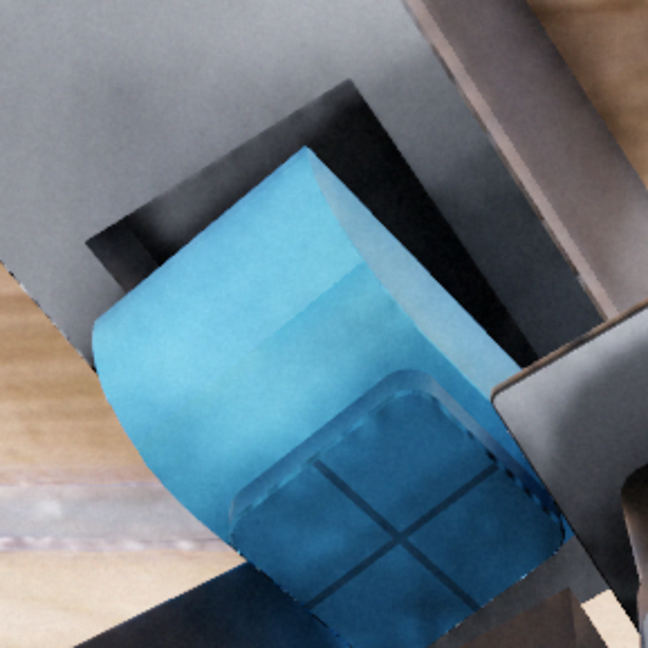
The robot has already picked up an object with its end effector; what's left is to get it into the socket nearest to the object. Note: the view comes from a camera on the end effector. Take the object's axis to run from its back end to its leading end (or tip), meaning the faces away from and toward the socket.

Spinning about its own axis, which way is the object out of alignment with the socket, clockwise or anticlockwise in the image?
It's out anticlockwise.
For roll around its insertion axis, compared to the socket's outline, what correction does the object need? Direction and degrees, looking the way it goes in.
Clockwise 8°
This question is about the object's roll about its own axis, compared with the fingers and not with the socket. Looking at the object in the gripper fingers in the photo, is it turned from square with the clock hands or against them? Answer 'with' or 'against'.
against
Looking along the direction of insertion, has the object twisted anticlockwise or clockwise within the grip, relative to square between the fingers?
anticlockwise
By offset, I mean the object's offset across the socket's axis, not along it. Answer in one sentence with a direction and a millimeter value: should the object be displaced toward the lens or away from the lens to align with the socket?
It should be displaced 3.0 mm toward the lens.
